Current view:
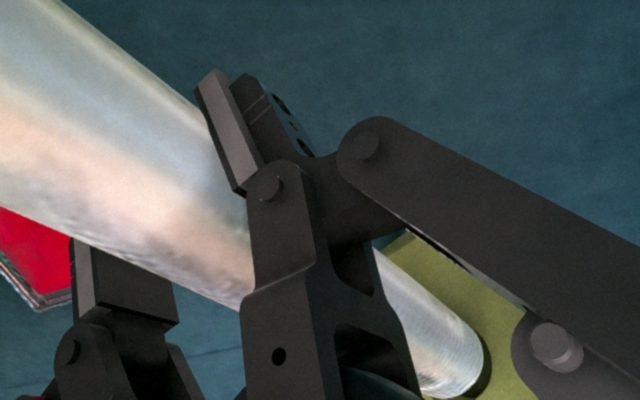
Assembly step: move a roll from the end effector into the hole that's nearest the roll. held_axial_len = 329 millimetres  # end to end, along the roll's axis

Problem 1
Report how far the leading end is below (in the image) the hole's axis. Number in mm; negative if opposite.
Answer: -1.7

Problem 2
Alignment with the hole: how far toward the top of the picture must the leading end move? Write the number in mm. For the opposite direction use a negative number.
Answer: -1.7

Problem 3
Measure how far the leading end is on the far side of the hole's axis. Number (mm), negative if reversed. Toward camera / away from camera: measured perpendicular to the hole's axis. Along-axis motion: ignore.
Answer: -0.8

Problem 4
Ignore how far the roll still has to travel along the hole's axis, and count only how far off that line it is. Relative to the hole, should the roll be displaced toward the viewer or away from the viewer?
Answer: Away from the viewer
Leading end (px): (445, 358)
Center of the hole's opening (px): (450, 361)
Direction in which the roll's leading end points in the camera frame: [0.57, 0.45, 0.69]
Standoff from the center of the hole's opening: 5.8 mm
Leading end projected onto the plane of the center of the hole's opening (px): (450, 357)
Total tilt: 16°
